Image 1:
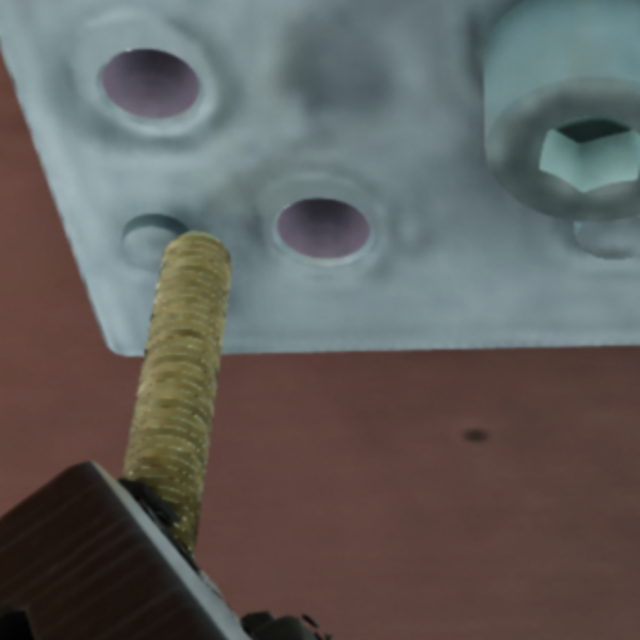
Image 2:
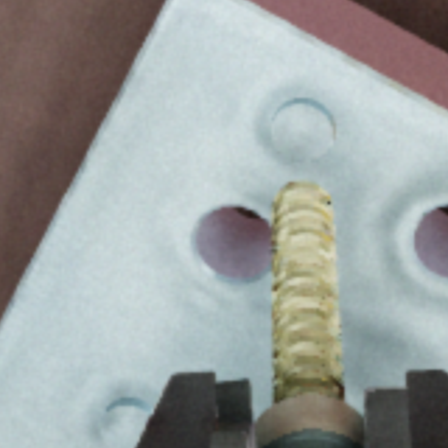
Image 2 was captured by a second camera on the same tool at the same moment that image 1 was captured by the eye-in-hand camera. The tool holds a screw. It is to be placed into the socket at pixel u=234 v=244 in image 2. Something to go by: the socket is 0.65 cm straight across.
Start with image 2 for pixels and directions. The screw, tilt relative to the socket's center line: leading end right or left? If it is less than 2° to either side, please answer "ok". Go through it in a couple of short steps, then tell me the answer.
Leading end at (302, 198)
30 mm back along its center line: (311, 441)
If it were straight, that would be at (235, 387)
The difference has a component of 90.8 px right
At about 15.42 px/mm, that's 90.8 / 15.42 = 5.9 mm
Its back end leans asin(5.9 / 30) = 11° that way, so its leading end points left
=> left
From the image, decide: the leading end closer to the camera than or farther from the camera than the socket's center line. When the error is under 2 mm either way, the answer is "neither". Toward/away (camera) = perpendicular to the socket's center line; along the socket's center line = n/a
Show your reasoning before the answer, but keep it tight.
Image 2: leading end at (302, 198), socket at (234, 244)
Image 1: leading end at (198, 251), socket at (323, 232)
Let g be the gap along the axis, d the offset away from image 2's camera, and s the offset to the right in image 2
s ≈ 3.7 mm
In image 2 it looks -5.3 mm out along the axis: 0.46 g + 0.89 d - 0.02 s = -5.3
In image 1 it looks 2.0 mm out along the axis: 0.76 g - 0.21 d - 0.61 s = 2.0
Solving: g = 3.5 mm, d = -7.7 mm
=> closer
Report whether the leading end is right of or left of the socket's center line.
right
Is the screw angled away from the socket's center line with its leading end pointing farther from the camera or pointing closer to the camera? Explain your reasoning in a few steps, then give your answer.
Leading end at (302, 198)
30 mm back along its center line: (311, 441)
If it were straight, that would be at (235, 387)
The difference has a component of 28.4 px farther from the camera
At about 13.19 px/mm, that's 28.4 / 13.19 = 2.2 mm
Its back end leans asin(2.2 / 30) = 4° that way, so its leading end points closer to the camera
=> closer
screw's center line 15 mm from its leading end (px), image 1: (174, 402)
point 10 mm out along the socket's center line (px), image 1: (315, 348)
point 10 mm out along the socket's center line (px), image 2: (211, 300)
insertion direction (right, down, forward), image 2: [0.15, -0.43, 0.89]
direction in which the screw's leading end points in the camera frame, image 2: [-0.01, -0.55, 0.84]
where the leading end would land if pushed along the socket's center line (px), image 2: (308, 181)
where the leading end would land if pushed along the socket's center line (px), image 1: (203, 212)
